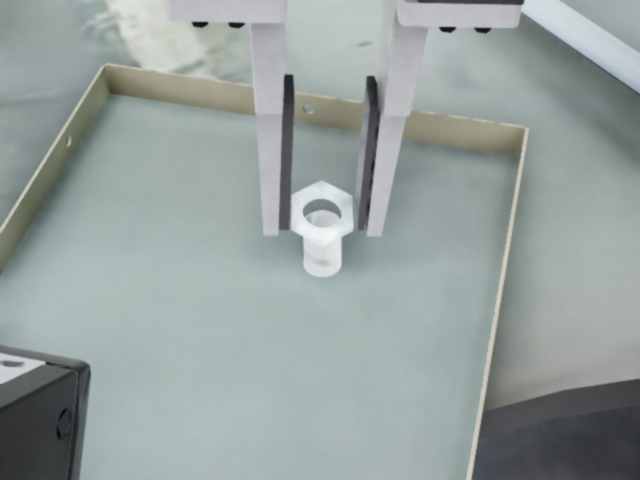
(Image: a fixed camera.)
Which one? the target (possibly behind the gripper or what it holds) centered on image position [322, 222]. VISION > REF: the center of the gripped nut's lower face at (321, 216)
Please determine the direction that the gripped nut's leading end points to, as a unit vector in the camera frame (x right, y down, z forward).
[-0.07, 0.46, 0.88]
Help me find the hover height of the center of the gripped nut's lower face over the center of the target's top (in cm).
0.32
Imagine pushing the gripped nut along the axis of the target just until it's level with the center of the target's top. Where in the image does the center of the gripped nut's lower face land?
(321, 223)
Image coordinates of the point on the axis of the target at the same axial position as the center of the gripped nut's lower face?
(321, 214)
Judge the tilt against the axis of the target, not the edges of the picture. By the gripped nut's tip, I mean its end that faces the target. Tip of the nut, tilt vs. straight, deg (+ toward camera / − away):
-15°
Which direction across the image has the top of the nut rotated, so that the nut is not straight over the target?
Right
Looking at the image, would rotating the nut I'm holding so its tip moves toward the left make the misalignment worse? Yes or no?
Yes
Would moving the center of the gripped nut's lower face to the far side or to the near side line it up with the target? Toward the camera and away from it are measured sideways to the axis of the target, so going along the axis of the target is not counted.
Far side
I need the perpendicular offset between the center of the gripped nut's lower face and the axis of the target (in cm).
0.06
